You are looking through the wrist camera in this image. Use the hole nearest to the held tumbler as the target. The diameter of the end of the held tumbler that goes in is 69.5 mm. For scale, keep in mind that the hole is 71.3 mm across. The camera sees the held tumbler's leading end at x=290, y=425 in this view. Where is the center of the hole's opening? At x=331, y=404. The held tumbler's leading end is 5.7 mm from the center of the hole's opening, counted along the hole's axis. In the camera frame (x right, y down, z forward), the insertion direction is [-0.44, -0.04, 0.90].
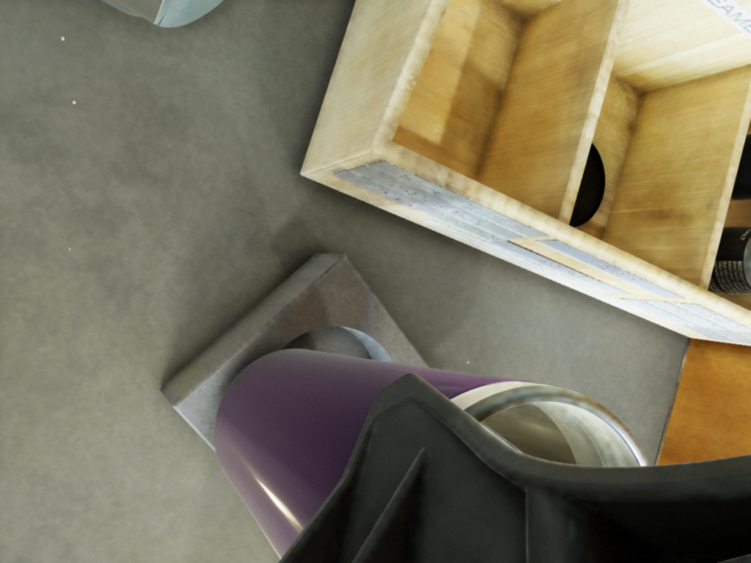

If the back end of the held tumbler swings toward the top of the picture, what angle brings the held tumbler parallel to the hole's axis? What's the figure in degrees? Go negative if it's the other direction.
-1
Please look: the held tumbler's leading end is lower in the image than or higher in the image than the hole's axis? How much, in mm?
lower, 6 mm
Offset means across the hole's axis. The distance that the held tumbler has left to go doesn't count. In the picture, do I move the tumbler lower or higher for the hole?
Move it higher in the picture.
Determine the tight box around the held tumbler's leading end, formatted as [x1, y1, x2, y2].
[213, 348, 360, 502]
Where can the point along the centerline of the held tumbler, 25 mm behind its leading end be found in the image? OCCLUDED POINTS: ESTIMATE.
x=311, y=438
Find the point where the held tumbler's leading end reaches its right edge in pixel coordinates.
x=360, y=416
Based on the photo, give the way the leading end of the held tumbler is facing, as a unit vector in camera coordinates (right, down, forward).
[-0.45, -0.02, 0.89]
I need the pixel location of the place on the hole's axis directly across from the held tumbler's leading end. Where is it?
x=336, y=406
